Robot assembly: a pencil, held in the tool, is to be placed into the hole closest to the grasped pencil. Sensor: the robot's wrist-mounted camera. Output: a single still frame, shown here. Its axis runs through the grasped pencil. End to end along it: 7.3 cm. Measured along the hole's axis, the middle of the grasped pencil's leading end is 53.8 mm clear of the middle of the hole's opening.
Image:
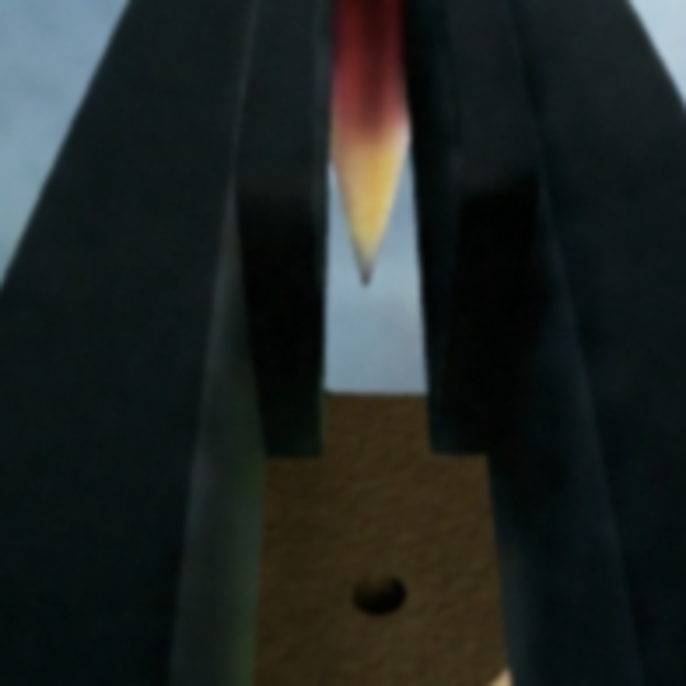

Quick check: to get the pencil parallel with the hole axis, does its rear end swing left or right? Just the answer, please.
left
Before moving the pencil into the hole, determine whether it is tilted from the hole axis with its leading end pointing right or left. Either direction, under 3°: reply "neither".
left
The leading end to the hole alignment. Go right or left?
left
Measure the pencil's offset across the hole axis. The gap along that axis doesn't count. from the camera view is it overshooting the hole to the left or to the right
to the right
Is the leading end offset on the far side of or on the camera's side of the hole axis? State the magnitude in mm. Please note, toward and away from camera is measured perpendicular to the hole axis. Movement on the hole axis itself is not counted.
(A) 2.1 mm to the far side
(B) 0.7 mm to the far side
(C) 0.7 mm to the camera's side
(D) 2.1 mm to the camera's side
D
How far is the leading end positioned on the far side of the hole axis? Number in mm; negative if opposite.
-2.1
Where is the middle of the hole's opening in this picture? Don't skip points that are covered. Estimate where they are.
(379, 594)
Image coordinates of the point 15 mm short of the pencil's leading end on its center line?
(367, 145)
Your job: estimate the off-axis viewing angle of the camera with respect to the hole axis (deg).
34
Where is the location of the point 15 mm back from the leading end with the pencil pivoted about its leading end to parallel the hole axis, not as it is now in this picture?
(353, 146)
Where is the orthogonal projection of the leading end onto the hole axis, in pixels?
(342, 273)
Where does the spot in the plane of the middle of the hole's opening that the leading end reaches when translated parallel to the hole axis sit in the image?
(397, 605)
